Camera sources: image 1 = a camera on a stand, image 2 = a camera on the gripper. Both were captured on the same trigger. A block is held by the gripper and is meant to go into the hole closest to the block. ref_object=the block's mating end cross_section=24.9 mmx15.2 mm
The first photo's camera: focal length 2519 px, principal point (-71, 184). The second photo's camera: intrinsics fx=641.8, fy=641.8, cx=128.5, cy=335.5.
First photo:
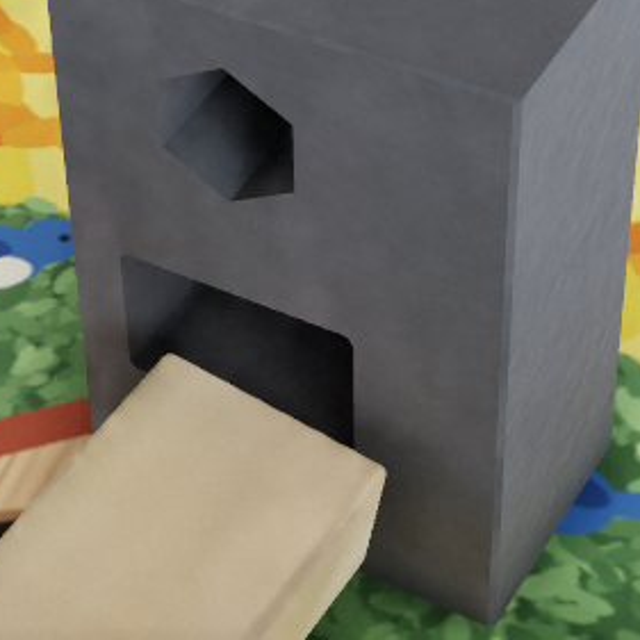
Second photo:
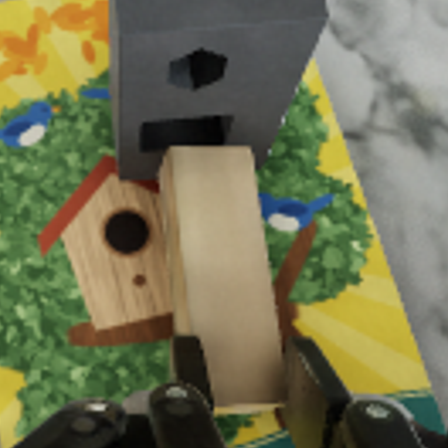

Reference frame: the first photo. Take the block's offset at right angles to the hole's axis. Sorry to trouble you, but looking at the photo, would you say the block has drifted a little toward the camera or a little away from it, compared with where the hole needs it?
away

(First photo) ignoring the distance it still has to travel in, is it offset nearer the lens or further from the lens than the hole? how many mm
further from the lens, 4.3 mm

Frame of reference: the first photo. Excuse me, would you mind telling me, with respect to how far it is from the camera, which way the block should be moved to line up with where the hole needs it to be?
Nearer the camera

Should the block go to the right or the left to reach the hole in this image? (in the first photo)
The left

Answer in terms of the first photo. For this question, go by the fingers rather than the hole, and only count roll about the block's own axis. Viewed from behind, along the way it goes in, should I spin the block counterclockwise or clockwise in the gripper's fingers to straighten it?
counterclockwise

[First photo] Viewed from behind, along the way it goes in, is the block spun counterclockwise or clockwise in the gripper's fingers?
clockwise

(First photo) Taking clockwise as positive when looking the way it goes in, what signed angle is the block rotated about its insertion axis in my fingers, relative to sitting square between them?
8.9°

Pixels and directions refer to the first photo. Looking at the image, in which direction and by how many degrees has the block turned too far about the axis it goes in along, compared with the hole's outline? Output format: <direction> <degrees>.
clockwise 9.3
